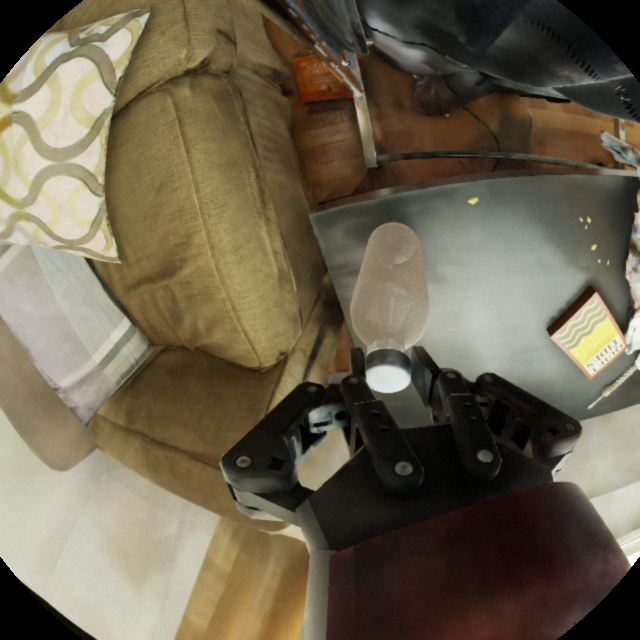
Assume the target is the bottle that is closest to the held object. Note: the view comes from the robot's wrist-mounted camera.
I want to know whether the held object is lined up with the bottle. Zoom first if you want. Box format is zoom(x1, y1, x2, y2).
zoom(340, 310, 440, 410)
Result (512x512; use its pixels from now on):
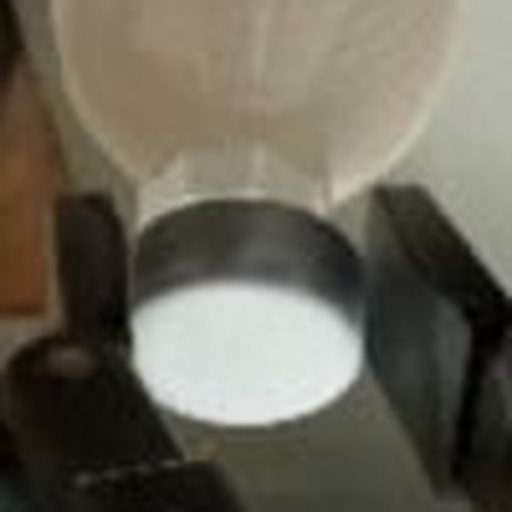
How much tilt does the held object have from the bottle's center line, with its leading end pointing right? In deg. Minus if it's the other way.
0
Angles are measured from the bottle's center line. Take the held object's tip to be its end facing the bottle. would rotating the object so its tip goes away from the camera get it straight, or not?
yes
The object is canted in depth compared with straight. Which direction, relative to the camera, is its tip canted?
Toward the camera
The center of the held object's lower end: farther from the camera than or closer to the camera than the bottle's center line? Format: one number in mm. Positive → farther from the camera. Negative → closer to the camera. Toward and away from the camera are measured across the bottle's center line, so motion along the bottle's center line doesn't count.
0
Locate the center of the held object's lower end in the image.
(244,275)
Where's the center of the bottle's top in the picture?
(230,262)
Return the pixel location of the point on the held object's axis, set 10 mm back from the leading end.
(237,340)
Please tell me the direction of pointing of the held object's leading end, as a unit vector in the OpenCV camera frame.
[0.24, -0.67, 0.71]
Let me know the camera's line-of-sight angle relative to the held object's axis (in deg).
51°
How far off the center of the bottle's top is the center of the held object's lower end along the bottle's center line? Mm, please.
2 mm
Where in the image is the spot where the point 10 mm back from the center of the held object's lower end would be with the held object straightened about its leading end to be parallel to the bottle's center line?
(238,335)
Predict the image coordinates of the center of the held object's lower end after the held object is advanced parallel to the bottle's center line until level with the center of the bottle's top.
(245,262)
